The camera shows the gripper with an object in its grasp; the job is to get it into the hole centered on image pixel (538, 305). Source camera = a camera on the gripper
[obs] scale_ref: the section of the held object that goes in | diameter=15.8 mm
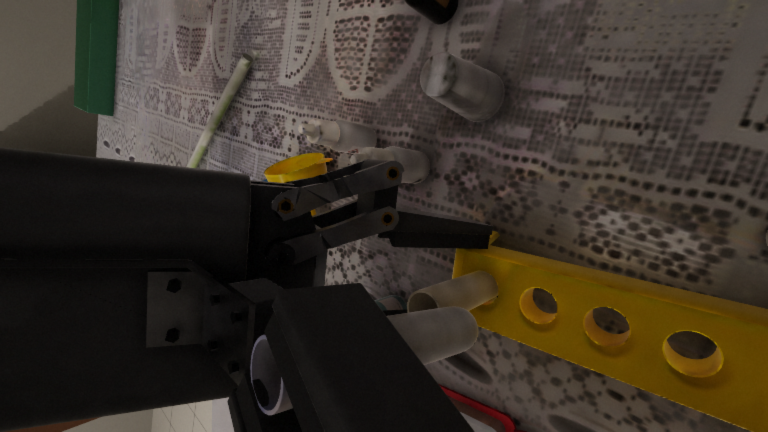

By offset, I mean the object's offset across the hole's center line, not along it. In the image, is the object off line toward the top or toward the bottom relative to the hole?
Toward the top

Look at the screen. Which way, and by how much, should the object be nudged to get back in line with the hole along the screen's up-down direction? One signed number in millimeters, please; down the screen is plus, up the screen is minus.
+2 mm

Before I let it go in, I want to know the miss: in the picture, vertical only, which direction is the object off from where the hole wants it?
Up

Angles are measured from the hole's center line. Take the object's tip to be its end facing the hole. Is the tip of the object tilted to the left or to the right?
The tip is tilted to the right.

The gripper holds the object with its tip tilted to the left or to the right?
The tip is tilted to the right.

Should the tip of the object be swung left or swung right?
It should be swung left.

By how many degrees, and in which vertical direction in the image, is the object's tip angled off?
5° down

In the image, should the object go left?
No
